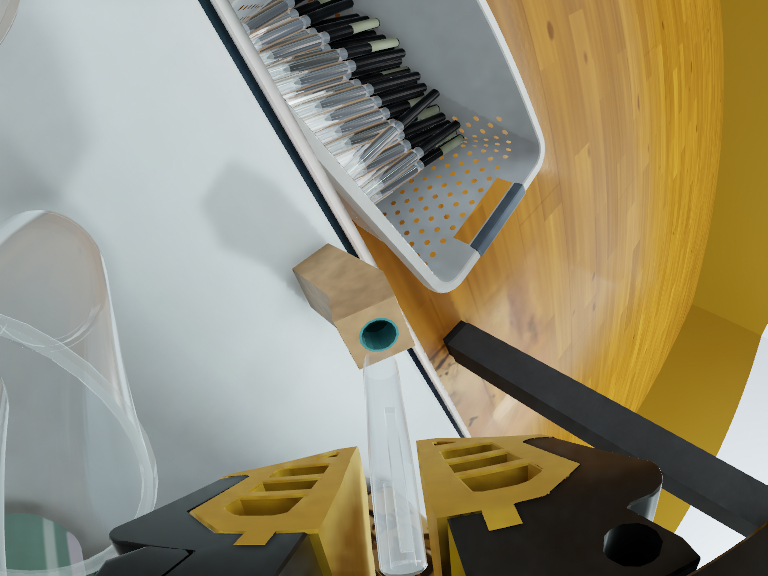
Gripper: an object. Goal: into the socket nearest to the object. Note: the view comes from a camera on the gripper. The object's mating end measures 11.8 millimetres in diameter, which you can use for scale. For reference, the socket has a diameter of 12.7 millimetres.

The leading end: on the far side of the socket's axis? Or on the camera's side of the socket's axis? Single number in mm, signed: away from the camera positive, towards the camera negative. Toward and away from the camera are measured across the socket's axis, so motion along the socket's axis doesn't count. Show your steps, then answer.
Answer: Leading end at (379, 361), socket at (379, 335)
Gap along the axis ≈ 9.7 mm
Pushed straight in, it lands at (374, 345)
Its miss has a component of 7.7 px away from the camera
Scale that way ≈ 2.27 px/mm
Offset = 7.7 / 2.27 = 3.4 mm
So: 3.4
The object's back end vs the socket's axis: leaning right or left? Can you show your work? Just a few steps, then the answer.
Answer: Leading end at (379, 361)
50 mm back along its center line: (394, 486)
If it were straight, that would be at (419, 479)
The difference has a component of 26.8 px left
At about 4.06 px/mm, that's 26.8 / 4.06 = 6.6 mm
Its back end leans asin(6.6 / 50) = 8° that way, so its leading end points right
So: Left
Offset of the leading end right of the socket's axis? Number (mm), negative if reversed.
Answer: -2.7
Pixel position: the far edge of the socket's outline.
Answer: (383, 348)
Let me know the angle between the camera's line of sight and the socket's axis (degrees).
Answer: 35 degrees
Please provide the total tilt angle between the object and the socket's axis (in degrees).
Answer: 8 degrees
